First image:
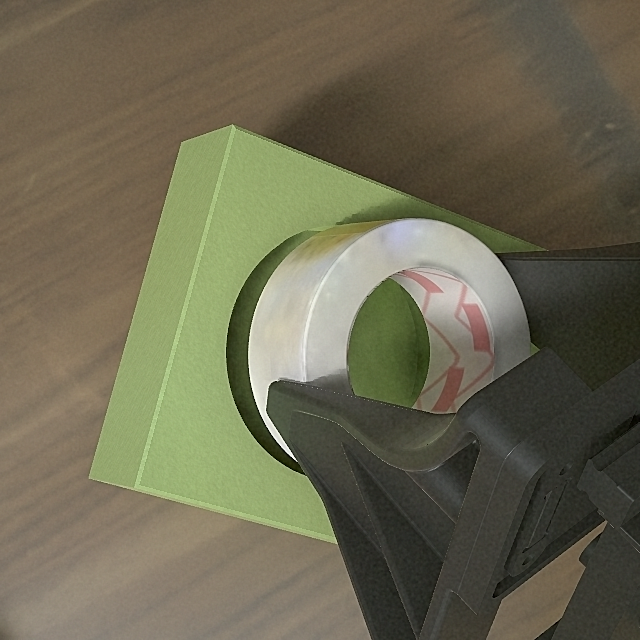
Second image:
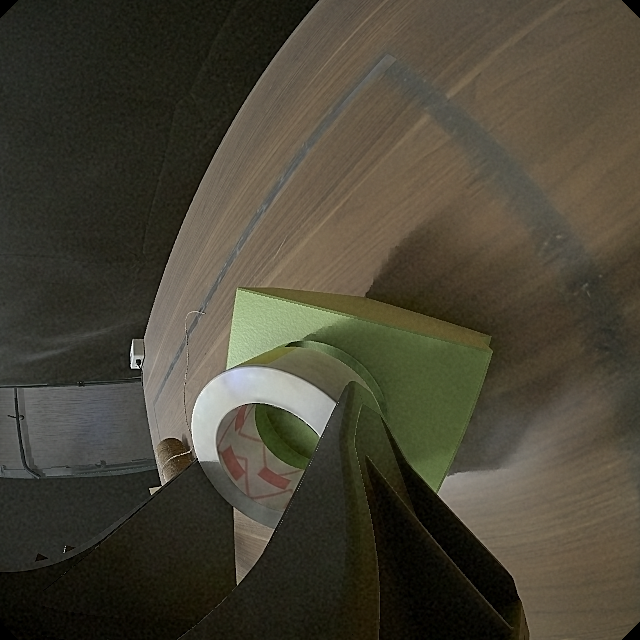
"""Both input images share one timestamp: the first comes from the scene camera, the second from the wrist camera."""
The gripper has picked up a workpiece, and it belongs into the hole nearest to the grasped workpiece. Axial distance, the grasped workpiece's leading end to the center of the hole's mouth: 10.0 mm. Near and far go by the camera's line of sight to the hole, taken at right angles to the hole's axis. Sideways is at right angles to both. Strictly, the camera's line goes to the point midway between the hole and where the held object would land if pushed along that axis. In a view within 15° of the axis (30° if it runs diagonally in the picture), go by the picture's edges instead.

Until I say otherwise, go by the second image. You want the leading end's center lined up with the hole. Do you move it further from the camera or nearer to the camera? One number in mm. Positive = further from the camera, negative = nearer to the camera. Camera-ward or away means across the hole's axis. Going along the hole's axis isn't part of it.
+0.2
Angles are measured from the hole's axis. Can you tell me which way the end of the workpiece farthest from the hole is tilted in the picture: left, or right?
Right
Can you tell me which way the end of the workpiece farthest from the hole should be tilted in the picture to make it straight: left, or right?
Left
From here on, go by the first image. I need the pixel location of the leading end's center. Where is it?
[361, 352]
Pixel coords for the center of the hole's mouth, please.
[342, 352]
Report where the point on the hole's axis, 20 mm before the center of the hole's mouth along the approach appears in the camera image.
[380, 352]
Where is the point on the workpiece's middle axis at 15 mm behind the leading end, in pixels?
[393, 354]
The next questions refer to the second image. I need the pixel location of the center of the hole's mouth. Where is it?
[310, 417]
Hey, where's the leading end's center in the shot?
[301, 426]
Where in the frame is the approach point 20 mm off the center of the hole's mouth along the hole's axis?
[289, 437]
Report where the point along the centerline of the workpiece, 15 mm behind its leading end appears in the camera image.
[286, 444]
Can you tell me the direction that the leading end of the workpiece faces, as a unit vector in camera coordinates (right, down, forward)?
[0.31, -0.12, 0.94]
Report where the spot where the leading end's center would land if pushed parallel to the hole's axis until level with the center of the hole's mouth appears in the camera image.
[310, 417]
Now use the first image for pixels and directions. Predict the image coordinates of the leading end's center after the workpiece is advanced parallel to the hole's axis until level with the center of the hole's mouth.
[343, 352]
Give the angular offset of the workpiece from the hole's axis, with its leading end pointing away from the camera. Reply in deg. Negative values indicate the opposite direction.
-2
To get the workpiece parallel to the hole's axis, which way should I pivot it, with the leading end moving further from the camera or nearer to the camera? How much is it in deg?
Further, 2°
